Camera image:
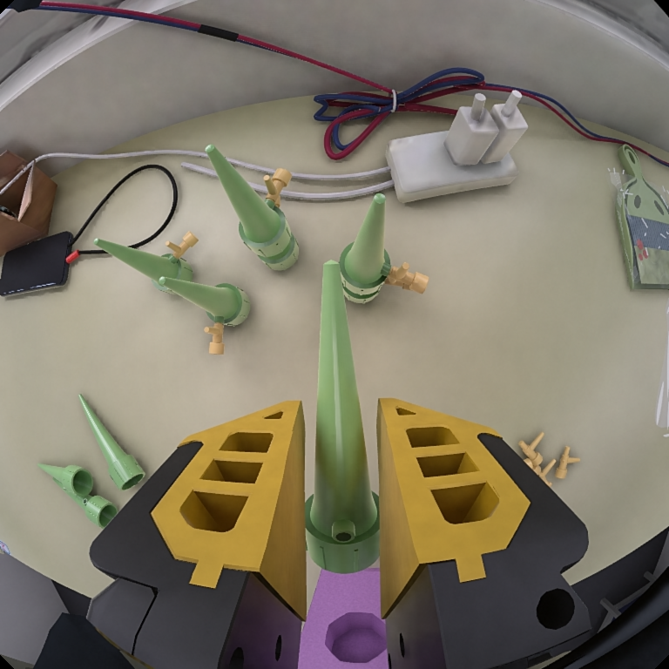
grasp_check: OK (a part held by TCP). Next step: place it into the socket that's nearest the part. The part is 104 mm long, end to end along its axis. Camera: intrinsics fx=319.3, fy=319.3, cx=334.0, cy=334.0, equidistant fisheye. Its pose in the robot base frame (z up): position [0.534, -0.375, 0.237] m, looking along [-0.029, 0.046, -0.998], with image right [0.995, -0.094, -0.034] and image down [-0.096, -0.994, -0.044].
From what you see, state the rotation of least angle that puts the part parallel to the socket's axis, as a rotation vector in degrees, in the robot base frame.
[-3, -1, 3]

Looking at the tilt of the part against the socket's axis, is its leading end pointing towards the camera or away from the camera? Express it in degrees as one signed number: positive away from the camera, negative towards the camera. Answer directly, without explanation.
2.9

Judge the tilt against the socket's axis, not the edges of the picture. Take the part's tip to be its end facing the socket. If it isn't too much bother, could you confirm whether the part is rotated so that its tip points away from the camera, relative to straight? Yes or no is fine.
Yes

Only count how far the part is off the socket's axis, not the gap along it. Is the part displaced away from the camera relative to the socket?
Yes

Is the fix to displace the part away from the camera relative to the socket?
No

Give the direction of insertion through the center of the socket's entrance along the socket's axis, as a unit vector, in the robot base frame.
[0.00, -0.95, -0.30]

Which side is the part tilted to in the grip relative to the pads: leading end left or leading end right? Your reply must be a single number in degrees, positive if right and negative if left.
1.0

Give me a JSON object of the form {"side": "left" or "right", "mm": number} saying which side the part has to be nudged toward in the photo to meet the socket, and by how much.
{"side": "left", "mm": 1}

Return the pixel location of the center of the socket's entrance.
(357, 636)

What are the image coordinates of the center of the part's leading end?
(345, 543)

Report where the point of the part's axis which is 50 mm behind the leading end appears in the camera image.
(340, 447)

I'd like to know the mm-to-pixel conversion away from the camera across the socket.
1.4

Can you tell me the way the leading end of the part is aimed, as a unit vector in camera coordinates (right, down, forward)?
[0.04, 0.95, 0.30]

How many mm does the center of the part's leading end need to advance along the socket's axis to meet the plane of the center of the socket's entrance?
89 mm

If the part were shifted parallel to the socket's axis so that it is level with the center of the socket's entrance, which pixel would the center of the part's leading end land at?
(357, 625)
